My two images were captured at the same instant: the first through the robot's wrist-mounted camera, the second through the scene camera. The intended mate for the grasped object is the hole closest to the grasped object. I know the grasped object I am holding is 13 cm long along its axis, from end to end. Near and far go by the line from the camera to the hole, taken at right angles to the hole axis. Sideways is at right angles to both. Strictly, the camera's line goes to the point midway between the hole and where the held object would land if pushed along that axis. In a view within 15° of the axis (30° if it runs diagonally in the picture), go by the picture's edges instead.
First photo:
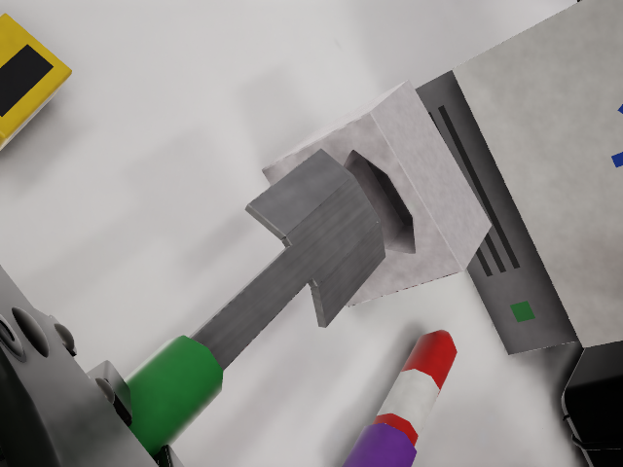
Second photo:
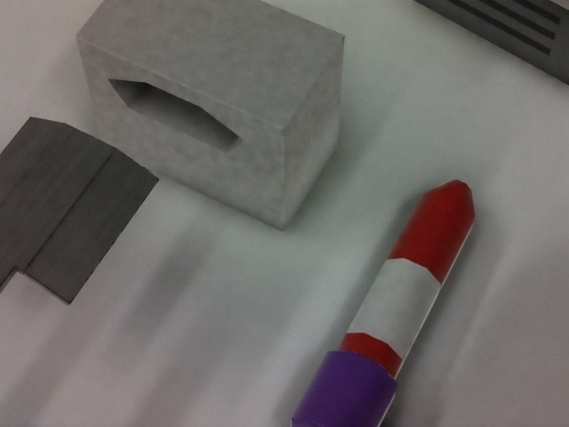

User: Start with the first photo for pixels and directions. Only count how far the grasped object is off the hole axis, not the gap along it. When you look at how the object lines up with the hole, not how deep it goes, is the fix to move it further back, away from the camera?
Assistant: Yes

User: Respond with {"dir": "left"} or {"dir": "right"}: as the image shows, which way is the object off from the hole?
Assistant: {"dir": "left"}

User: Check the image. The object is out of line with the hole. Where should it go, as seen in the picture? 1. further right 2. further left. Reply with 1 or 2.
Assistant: 1
